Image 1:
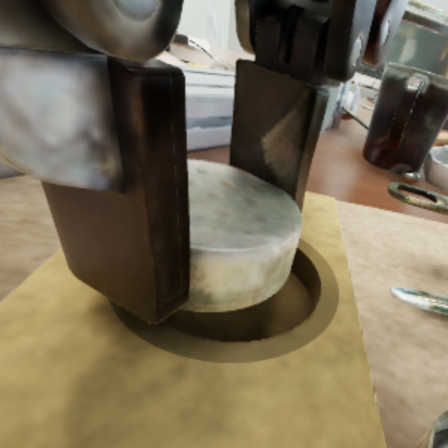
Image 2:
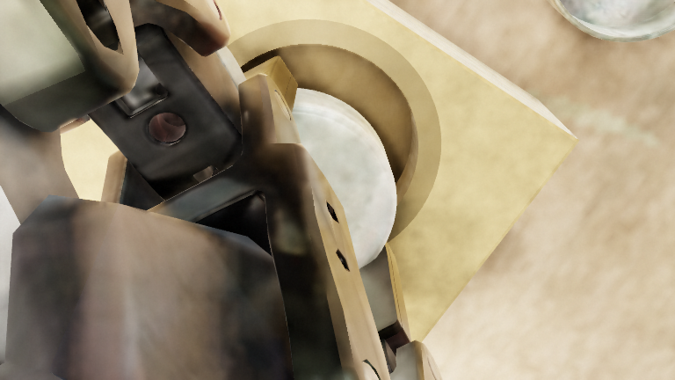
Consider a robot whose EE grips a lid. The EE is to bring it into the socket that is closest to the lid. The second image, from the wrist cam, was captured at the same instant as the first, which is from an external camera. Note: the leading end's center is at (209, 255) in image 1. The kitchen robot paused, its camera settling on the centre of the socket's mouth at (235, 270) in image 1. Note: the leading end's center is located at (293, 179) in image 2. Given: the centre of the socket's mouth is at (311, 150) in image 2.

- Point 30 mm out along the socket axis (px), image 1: (248, 151)
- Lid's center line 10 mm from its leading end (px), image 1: (211, 219)
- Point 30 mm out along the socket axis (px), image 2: (314, 206)
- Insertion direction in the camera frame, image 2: [-0.05, -0.38, 0.92]
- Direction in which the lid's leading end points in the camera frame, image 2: [-0.05, -0.36, 0.93]
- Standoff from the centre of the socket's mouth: 3.1 mm
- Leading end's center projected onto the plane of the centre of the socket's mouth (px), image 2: (293, 173)
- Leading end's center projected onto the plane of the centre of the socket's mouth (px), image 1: (209, 264)
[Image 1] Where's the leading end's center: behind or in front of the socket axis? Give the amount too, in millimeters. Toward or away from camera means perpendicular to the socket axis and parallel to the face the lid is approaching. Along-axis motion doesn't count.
1.3 mm behind
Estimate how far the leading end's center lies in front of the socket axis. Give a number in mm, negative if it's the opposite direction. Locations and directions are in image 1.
-1.3
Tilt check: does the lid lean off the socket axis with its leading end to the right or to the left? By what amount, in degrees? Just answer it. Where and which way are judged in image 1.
1.1° left
